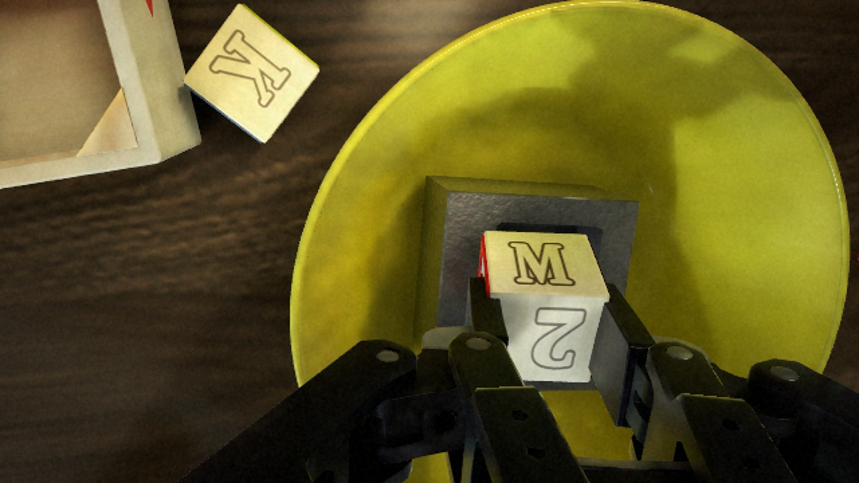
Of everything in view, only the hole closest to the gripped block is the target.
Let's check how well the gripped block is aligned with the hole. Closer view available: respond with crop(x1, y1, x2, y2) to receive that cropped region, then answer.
crop(360, 120, 640, 400)
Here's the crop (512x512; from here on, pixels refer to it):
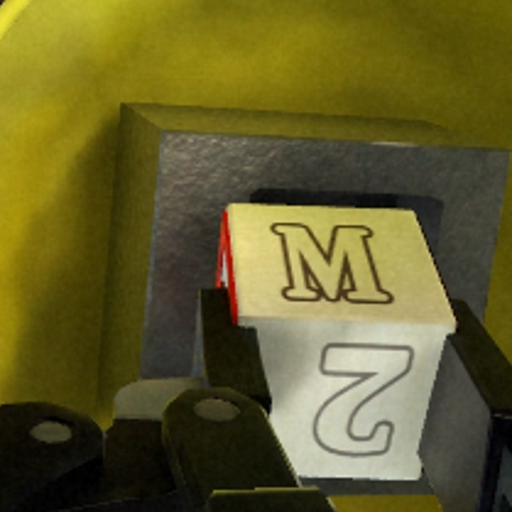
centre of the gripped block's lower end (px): (309, 281)
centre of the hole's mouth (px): (336, 287)
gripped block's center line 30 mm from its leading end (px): (335, 398)
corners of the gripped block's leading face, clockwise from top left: (221, 201), (418, 208), (389, 355), (208, 349)
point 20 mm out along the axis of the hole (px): (382, 322)
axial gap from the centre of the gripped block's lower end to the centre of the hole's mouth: 12.9 mm
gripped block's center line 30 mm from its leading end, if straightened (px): (384, 341)
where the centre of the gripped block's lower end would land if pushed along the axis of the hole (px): (283, 261)

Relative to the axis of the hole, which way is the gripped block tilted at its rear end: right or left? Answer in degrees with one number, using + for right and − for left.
-12

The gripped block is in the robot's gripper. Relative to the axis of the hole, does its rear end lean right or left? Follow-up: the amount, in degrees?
left, 12°

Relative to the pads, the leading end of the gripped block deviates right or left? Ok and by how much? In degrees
0°

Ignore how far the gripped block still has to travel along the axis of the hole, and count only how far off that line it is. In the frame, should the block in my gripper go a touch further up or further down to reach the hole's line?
down

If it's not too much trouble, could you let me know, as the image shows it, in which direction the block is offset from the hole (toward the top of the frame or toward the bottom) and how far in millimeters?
Toward the top of the frame, 5.6 mm

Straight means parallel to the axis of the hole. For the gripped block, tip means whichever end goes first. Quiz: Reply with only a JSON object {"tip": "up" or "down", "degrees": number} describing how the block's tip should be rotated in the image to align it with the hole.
{"tip": "down", "degrees": 17}

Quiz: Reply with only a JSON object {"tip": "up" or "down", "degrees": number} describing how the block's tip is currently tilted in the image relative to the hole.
{"tip": "up", "degrees": 17}

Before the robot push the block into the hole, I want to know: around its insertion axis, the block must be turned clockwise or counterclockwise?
Clockwise

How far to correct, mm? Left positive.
-10.3 mm

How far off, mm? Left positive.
10.3 mm

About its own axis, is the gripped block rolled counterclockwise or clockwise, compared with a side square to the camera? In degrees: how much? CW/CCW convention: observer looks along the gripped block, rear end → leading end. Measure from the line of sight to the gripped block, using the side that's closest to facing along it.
clockwise, 17°

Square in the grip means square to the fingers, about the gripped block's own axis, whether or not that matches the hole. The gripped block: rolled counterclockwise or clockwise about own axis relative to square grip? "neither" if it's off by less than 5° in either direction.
neither
